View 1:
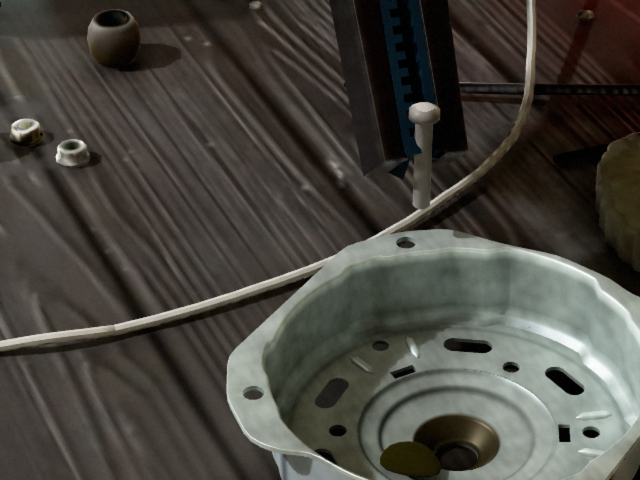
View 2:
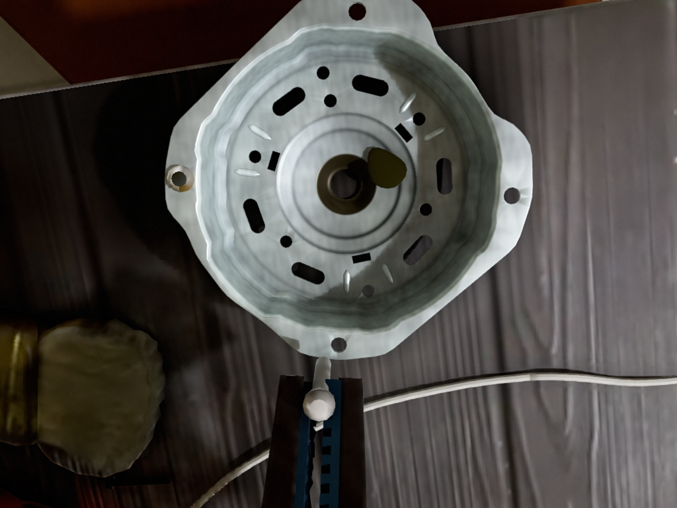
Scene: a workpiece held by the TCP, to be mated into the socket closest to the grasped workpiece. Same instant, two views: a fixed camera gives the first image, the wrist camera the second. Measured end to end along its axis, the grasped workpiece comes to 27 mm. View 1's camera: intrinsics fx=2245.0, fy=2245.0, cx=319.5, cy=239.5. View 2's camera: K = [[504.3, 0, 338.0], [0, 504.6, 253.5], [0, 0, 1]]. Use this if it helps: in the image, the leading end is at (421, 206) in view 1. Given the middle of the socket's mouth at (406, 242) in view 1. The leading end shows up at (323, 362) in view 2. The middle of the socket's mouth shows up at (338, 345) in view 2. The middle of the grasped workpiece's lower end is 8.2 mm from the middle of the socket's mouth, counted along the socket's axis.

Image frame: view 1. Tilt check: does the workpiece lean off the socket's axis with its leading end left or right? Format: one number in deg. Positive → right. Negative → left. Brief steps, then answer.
Leading end at (421, 206)
20 mm back along its center line: (423, 134)
If it were straight, that would be at (422, 134)
The difference has a component of 1.1 px right
At about 4.36 px/mm, that's 1.1 / 4.36 = 0.3 mm
Its tail end leans asin(0.3 / 20) = 1° that way, so its leading end points left
Answer: -1
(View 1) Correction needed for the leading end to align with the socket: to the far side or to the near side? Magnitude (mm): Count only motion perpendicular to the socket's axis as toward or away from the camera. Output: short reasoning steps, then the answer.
View 1: leading end at (421, 206), socket at (406, 242)
View 2: leading end at (323, 362), socket at (338, 345)
Let g be the gap along the axis, d the offset away from view 1's camera, and s the offset to the right in view 1
s ≈ 3.4 mm
In view 1 it looks 8.6 mm out along the axis: 0.81 g + 0.58 d = 8.6
In view 2 it looks 4.8 mm out along the axis: 0.34 g + 0.89 d - 0.3 s = 4.8
Solving: g = 8.2 mm, d = 3.4 mm
Answer: Near side, 3.4 mm
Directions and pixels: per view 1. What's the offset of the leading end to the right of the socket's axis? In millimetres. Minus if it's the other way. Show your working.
Leading end at (421, 206), socket at (406, 242)
Gap along the axis ≈ 8.2 mm
Pushed straight in, it lands at (420, 234)
Its miss has a component of 14.2 px right
Scale that way ≈ 4.24 px/mm
Offset = 14.2 / 4.24 = 3.3 mm
Answer: 3.3
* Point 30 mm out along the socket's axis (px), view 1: (407, 135)
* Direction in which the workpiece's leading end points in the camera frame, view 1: [0.00, 0.81, 0.58]
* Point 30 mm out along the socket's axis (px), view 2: (339, 388)
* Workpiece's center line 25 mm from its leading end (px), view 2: (319, 403)
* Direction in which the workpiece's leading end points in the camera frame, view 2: [0.01, -0.16, 0.99]
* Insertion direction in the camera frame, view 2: [0.00, -0.16, 0.99]
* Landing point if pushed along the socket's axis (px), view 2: (324, 352)
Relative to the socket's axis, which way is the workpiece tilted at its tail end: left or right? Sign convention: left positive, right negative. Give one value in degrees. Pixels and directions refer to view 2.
1
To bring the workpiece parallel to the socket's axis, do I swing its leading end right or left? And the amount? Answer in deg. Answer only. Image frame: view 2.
Left, 1 deg
